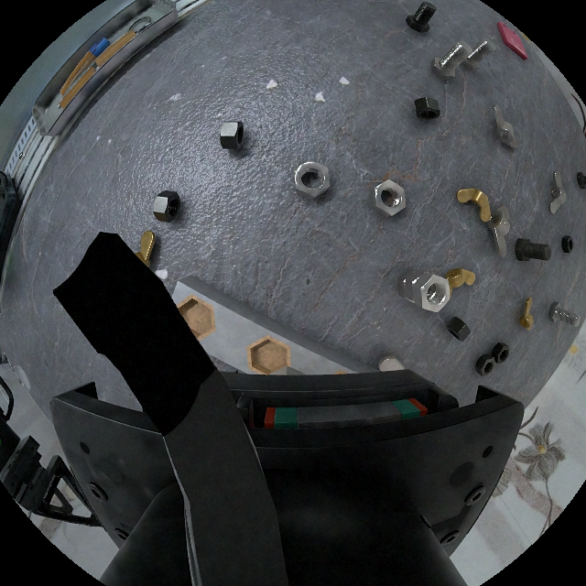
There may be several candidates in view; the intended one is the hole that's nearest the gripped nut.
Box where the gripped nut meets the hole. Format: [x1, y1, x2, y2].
[240, 280, 370, 410]
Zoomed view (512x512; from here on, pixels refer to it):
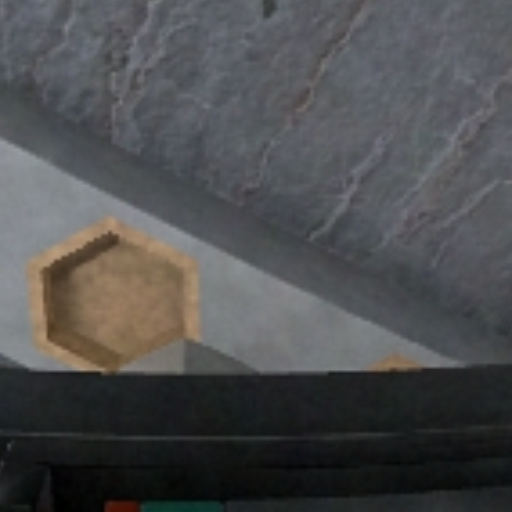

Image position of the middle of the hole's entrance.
(113, 306)

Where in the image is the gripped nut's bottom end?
(187, 412)

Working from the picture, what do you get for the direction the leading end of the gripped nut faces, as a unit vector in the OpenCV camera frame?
[-0.01, -0.18, 0.98]

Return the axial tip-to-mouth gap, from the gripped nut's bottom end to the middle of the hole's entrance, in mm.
30.3 mm

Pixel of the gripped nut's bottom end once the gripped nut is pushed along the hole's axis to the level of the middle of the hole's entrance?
(189, 316)

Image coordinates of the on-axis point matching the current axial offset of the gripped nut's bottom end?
(96, 399)
